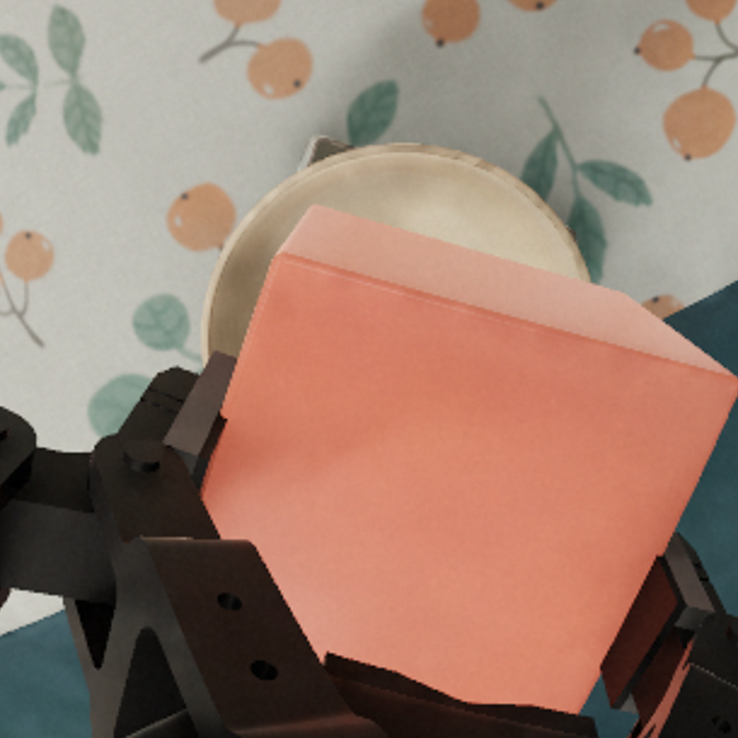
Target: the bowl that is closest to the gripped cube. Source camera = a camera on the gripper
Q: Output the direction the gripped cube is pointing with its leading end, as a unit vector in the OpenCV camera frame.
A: [-0.11, -0.15, 0.98]
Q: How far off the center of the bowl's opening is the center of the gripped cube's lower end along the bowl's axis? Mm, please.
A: 63.8 mm
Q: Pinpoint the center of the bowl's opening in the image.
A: (402, 347)
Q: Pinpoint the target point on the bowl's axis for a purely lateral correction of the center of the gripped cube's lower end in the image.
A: (415, 429)
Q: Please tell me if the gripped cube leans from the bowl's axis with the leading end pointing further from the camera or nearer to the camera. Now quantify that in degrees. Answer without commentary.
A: 2 degrees further
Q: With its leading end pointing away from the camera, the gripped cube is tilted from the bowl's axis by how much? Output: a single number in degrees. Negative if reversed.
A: +2
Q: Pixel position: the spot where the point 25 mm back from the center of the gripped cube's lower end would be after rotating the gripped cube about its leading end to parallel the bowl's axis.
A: (420, 449)
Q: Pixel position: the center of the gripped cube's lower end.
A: (412, 404)
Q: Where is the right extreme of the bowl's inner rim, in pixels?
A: (591, 316)
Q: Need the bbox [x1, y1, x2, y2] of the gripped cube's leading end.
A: [208, 179, 627, 594]
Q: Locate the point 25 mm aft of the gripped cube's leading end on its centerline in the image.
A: (417, 445)
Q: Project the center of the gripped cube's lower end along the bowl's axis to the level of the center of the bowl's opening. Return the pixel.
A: (399, 328)
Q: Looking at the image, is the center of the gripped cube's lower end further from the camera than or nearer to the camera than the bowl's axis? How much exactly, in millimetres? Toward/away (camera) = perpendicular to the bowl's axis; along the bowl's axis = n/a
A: 6.0 mm nearer
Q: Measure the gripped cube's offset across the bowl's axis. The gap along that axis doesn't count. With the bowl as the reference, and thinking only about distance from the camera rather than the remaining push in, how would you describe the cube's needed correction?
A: Further from the camera
